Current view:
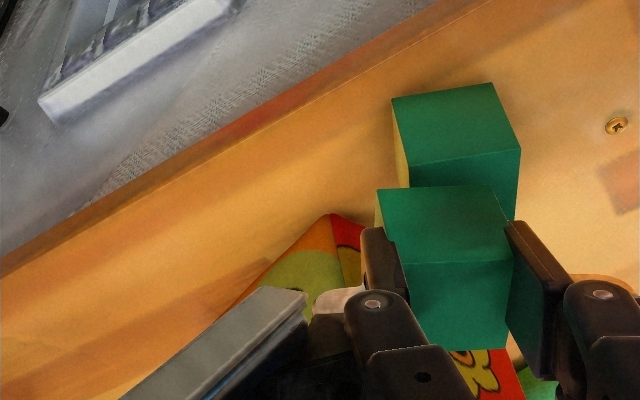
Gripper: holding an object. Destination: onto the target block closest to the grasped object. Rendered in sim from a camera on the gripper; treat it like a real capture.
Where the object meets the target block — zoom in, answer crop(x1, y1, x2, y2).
crop(260, 40, 620, 400)
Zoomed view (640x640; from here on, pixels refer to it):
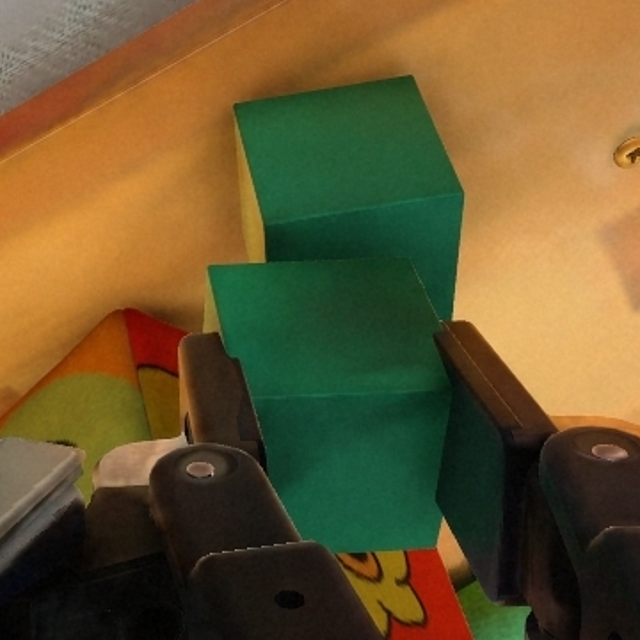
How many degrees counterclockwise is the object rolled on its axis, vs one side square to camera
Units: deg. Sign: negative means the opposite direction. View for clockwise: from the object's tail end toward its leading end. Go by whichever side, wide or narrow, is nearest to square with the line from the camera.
-18
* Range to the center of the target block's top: 19.1 cm
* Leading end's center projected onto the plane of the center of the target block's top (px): [288, 299]
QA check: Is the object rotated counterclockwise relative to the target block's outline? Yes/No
No
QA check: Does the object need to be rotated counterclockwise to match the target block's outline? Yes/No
Yes
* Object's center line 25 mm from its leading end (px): [335, 457]
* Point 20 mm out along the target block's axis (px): [396, 379]
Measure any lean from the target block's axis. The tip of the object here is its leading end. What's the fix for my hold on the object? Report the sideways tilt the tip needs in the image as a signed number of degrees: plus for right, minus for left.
2°
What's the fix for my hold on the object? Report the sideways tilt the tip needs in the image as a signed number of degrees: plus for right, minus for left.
2°
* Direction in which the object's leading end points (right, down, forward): [-0.07, -0.58, 0.81]
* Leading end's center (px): [299, 339]
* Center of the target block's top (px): [363, 279]
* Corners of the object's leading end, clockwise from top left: [206, 263], [410, 255], [383, 409], [197, 417]
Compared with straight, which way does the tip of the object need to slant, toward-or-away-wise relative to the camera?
Toward the camera
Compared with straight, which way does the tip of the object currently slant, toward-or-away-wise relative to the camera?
Away from the camera
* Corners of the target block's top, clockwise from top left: [262, 224], [467, 191], [453, 328], [271, 356]
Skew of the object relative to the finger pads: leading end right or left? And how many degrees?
Left, 2°
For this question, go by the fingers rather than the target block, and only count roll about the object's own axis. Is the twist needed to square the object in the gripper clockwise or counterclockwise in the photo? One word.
counterclockwise
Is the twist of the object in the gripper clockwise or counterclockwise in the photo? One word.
clockwise
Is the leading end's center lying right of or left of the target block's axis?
Left
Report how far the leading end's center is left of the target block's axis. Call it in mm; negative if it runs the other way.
11.6
